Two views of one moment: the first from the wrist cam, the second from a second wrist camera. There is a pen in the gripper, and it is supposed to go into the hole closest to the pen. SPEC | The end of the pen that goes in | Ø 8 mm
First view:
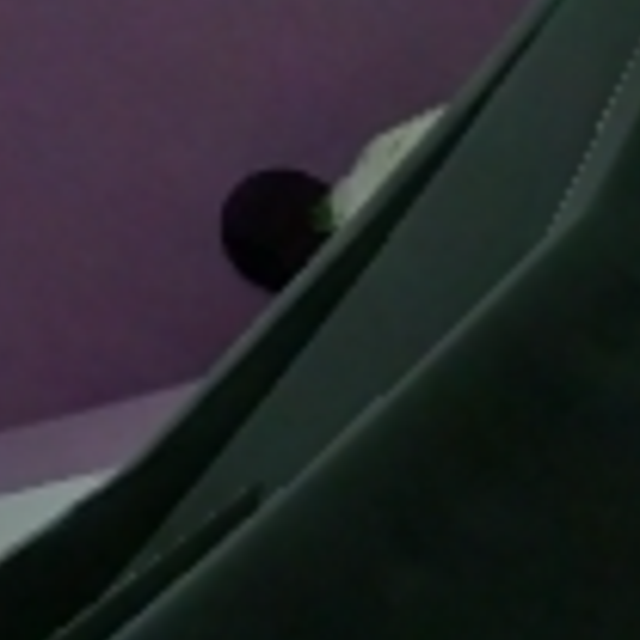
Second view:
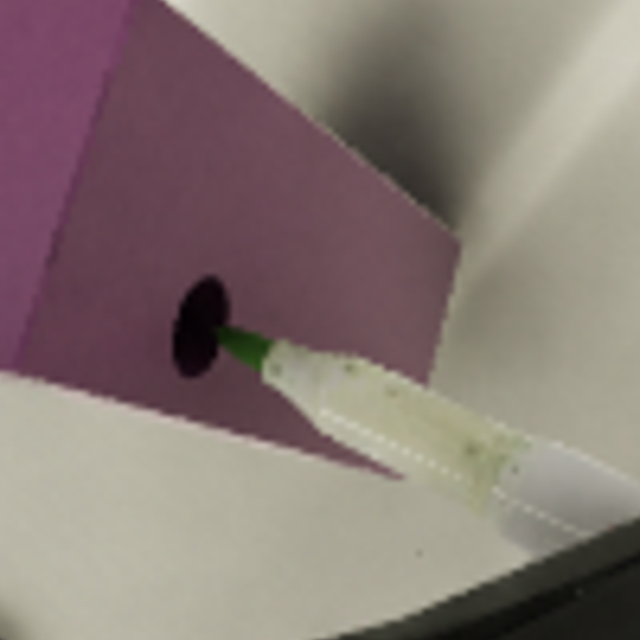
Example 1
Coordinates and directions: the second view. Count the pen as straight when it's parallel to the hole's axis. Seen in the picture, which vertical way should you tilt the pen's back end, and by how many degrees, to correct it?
Up, 13°
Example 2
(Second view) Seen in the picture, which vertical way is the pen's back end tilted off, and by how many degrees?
Down, 13°
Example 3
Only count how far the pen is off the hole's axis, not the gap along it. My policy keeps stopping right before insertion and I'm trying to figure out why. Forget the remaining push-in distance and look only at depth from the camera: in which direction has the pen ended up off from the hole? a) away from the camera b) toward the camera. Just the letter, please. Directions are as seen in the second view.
a
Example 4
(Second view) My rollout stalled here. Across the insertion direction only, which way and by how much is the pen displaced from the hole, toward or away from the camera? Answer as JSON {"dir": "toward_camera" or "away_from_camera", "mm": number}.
{"dir": "away_from_camera", "mm": 2.4}
